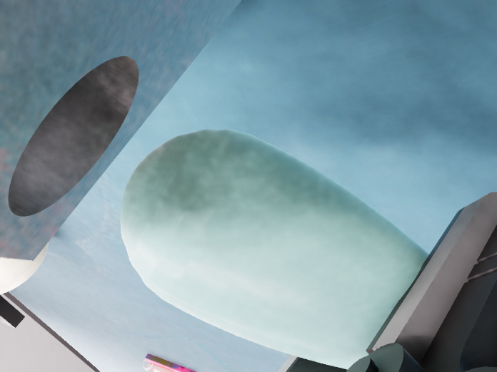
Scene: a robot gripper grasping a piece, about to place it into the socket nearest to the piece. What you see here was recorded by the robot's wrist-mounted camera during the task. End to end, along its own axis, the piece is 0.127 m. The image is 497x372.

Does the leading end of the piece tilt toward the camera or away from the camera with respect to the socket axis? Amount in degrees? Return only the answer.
Toward, 3.7°

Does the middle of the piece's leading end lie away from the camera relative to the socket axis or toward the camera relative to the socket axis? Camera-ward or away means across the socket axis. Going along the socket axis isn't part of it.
Toward

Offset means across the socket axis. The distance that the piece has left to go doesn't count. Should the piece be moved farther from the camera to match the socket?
Yes

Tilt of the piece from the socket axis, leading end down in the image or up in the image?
Down

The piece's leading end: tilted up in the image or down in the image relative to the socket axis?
Down

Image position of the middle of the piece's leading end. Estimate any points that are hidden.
(131, 176)

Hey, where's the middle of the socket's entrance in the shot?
(81, 138)

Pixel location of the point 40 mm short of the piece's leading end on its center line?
(338, 283)

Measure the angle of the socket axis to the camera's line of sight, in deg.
71.5°

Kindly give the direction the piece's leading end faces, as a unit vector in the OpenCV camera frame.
[-0.87, -0.47, -0.13]

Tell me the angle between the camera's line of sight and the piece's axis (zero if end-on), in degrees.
82.4°

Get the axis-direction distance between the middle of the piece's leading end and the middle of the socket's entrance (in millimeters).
12 mm

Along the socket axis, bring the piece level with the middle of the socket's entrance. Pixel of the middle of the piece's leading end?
(67, 134)

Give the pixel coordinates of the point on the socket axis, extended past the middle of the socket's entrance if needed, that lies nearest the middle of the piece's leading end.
(139, 176)
